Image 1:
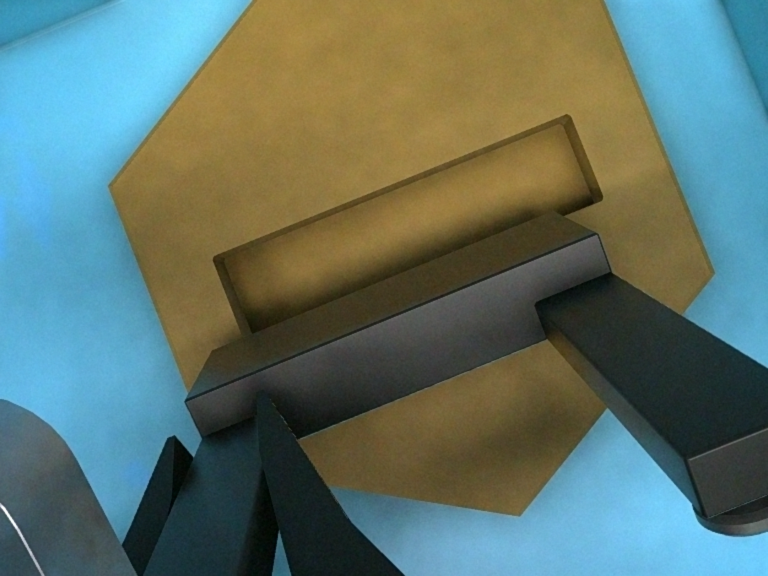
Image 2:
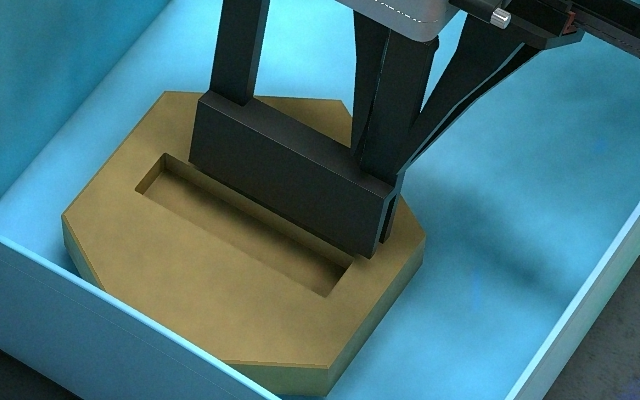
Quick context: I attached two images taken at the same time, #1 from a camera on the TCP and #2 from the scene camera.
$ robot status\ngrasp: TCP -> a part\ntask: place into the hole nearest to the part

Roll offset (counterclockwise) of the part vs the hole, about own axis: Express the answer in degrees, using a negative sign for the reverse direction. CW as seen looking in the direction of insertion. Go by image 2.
1
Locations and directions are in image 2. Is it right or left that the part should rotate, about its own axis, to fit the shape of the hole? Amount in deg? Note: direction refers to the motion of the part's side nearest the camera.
Left, 1 degree
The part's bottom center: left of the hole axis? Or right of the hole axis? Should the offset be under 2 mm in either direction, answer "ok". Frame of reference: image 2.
Right
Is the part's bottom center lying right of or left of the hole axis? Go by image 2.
Right
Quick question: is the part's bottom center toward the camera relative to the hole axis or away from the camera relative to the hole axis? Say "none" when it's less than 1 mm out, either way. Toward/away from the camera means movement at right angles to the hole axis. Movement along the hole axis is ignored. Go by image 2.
Away
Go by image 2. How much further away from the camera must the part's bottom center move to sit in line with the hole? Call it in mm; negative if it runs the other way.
-9.4
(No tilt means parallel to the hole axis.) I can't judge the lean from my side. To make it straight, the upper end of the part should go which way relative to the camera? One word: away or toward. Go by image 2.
toward
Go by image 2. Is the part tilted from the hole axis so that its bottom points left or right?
Left
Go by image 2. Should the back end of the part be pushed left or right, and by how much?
Left, 7°
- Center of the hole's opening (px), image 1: [405, 228]
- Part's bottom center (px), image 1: [394, 312]
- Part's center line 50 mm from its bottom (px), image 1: [411, 381]
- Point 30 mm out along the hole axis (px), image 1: [401, 216]
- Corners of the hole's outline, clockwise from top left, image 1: [211, 256], [569, 112], [604, 199], [244, 342]
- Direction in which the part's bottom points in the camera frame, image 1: [-0.05, -0.21, 0.98]
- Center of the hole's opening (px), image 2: [243, 223]
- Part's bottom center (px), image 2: [287, 199]
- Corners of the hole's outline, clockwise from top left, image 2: [164, 151], [355, 258], [325, 298], [133, 189]
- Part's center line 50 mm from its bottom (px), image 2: [306, 107]
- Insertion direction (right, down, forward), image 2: [-0.03, 0.54, 0.84]
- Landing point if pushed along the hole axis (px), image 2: [287, 204]
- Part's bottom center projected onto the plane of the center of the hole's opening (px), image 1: [394, 312]
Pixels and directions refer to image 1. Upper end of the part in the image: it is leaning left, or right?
right
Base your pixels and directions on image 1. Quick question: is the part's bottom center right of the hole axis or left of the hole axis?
Left
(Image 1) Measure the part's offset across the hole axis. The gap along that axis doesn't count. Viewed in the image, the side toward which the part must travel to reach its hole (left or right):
Right
